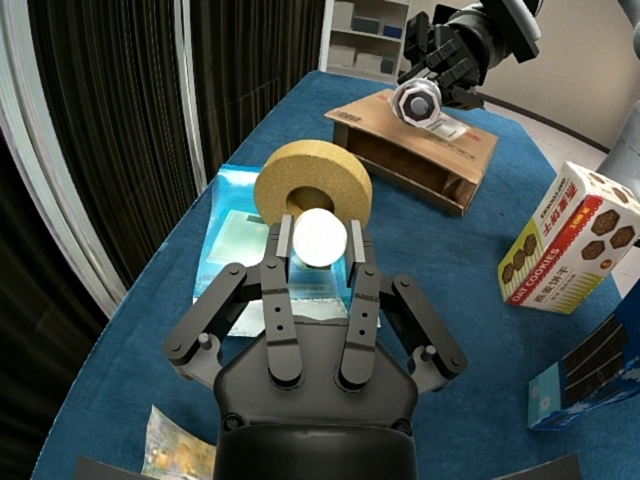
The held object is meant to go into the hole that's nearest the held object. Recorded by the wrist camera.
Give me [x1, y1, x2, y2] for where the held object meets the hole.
[270, 150, 400, 280]
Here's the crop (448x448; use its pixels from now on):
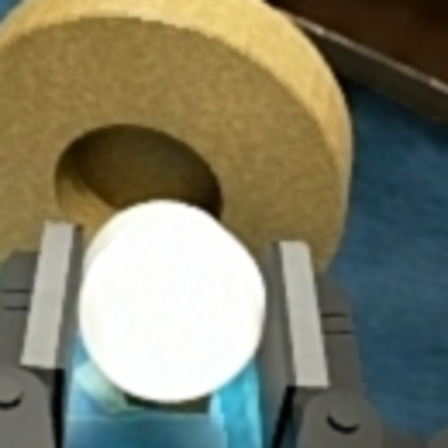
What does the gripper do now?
Tilt the held object's rear end 9° to the left and 31° away from the viewer, pivoting on its leading end. Move the held object 9.9 mm to the left and 8.2 mm away from the viewer. Then guide it straight in.
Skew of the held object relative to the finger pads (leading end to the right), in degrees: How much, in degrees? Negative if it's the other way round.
-4
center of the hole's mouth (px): (137, 195)
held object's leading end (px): (160, 278)
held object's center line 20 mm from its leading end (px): (171, 309)
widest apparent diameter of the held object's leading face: 159 px
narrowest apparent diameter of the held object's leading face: 152 px
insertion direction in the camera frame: [0.19, -0.69, 0.69]
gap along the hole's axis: 30.8 mm
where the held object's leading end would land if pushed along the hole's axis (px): (189, 182)
